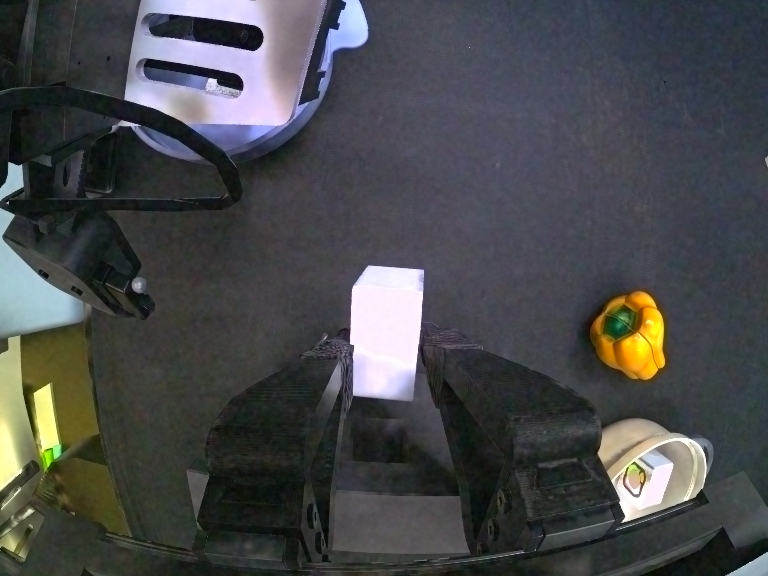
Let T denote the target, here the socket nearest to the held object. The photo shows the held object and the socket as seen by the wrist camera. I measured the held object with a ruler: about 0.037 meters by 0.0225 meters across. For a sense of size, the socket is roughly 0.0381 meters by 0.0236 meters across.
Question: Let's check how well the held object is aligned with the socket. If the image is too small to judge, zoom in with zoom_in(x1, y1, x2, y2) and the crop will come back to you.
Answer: zoom_in(150, 220, 490, 560)
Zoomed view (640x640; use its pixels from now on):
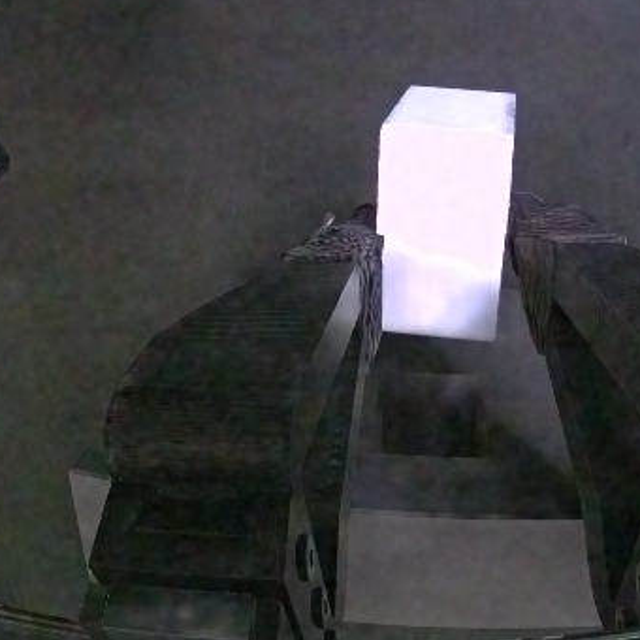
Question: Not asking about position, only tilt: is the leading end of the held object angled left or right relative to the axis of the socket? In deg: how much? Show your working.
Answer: Leading end at x=443, y=295
30 mm back along its center line: x=453, y=152
If it were straight, that would be at x=451, y=148
The difference has a component of 1.5 px right
At about 5.25 px/mm, that's 1.5 / 5.25 = 0.3 mm
Its rear end leans asin(0.3 / 30) = 1° that way, so its leading end points left
=> 1 degree left
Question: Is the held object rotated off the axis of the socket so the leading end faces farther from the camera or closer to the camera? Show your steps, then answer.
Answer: If it were straight, the held object would be seen about 71° from end-on
It's seen about 63° from end-on
Its rear end leans 71 - 63 = 8° closer to the camera, so its leading end points farther from the camera
=> farther
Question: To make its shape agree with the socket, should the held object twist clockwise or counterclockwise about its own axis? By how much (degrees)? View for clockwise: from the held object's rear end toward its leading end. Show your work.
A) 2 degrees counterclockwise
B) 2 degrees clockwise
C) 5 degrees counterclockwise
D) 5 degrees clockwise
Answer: Across its leading end, its midline runs from x=390, y=289 to x=497, y=300
Matched to the socket, that would run from x=389, y=291 to x=497, y=297
So it's rolled about 5° clockwise
=> C
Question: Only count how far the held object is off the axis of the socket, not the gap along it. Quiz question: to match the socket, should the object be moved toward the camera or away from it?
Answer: Away from it
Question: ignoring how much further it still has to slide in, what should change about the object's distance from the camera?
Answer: make it farther
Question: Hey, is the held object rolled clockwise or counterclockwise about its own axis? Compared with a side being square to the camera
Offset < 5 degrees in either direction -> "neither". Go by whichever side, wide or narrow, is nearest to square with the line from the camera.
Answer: neither
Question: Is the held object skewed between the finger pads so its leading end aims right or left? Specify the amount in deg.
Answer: 4 degrees left
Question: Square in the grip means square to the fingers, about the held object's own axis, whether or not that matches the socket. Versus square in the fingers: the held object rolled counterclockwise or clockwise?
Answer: clockwise
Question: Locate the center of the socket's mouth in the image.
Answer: x=430, y=410
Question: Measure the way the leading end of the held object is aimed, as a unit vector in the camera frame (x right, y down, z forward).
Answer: [-0.06, 0.97, 0.25]
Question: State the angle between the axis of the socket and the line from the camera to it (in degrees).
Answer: 62
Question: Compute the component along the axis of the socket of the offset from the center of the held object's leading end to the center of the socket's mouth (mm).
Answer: 27.7
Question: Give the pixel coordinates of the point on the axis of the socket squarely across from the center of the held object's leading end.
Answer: x=436, y=291
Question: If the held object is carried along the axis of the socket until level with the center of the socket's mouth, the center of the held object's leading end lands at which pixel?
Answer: x=437, y=415
